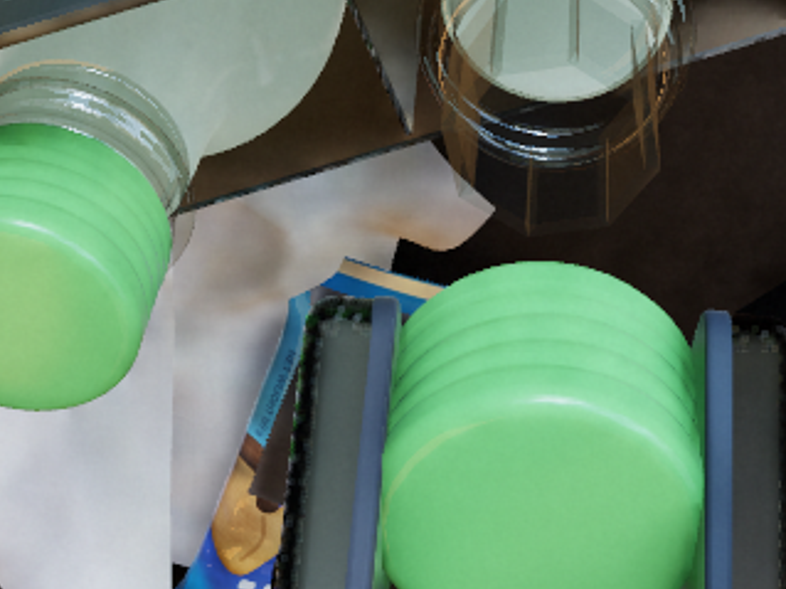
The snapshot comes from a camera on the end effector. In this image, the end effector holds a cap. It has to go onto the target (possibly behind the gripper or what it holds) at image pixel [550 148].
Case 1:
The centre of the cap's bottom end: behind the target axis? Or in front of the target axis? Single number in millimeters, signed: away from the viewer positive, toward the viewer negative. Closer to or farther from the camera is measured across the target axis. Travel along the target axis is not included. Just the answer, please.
4.5
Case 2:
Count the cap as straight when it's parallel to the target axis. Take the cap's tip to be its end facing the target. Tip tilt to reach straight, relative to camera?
3.5° toward the camera.
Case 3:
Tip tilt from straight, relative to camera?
3.5° away from the camera.
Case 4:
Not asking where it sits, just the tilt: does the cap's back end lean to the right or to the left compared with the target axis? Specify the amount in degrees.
0.8° right
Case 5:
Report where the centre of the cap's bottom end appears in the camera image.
(540,387)
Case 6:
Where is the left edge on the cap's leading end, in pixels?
(382,381)
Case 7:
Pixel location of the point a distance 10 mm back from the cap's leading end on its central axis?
(538,467)
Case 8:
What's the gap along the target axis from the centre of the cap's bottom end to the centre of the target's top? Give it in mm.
28.1 mm
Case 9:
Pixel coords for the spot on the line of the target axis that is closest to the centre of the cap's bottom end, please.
(541,343)
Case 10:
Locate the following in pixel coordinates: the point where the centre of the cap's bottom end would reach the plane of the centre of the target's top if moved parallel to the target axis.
(549,189)
